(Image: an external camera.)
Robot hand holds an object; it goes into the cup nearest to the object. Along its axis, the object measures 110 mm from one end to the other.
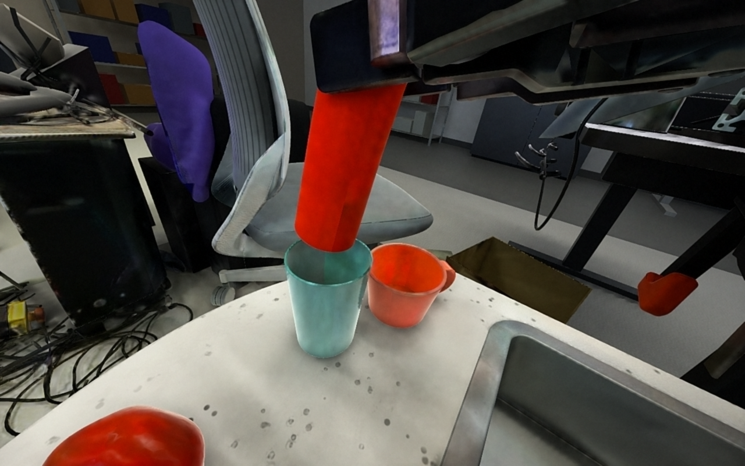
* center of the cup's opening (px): (330, 255)
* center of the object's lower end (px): (325, 232)
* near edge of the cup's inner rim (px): (329, 285)
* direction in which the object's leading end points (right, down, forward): [-0.37, 0.79, 0.50]
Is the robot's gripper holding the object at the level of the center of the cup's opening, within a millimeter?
no
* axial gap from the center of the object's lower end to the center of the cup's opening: 9.9 mm
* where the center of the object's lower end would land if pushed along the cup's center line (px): (324, 247)
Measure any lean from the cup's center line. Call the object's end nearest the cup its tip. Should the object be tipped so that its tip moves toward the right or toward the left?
Its tip should move toward the right.
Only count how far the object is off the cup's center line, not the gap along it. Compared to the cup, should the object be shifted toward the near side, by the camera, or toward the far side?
Toward the near side, 7.7 mm.
